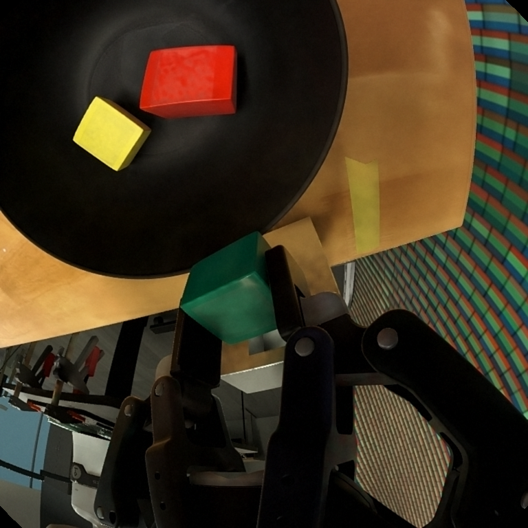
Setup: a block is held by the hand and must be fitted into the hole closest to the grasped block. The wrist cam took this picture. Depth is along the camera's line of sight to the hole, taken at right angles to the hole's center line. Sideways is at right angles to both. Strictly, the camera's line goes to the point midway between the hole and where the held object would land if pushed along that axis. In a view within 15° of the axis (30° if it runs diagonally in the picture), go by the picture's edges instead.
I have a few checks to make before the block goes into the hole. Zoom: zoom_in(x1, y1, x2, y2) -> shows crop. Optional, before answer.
zoom_in(170, 240, 330, 400)
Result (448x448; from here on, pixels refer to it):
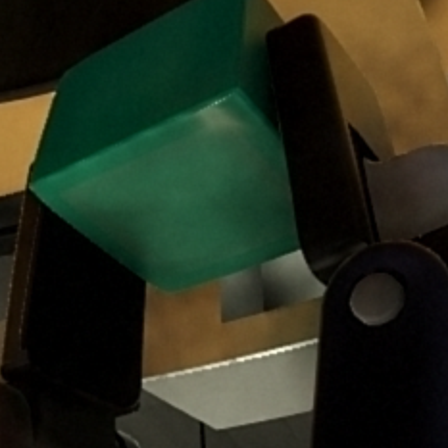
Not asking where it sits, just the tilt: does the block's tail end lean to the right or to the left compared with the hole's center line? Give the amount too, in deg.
3 degrees left
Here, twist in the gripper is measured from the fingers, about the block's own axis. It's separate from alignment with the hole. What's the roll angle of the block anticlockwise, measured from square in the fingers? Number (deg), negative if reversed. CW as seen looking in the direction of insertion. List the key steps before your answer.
Across its leading end, its midline runs from (173, 243) to (362, 168)
Square in the fingers, that would run from (173, 245) to (361, 167)
So it's rolled about 1° clockwise
Answer: -1
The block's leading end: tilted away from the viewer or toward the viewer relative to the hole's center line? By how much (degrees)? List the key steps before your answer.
If it were straight, the block would be seen about 41° from end-on
It's seen about 47° from end-on
Its tail end leans 47 - 41 = 6° away from the viewer, so its leading end points toward the viewer
Answer: 6 degrees toward
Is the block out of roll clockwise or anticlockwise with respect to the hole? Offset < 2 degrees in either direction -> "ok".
ok
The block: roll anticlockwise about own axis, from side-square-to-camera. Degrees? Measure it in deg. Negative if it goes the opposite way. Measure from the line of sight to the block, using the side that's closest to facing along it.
-30
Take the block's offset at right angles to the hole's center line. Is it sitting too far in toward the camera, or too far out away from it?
Too far in toward the camera
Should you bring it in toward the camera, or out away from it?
Out away from it
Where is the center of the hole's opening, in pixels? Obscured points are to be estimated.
(308, 238)
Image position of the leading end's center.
(262, 209)
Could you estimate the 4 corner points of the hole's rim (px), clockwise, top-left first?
(216, 212), (390, 154), (418, 266), (221, 323)
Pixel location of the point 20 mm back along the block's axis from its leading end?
(193, 135)
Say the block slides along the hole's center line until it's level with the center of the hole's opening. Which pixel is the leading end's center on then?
(301, 256)
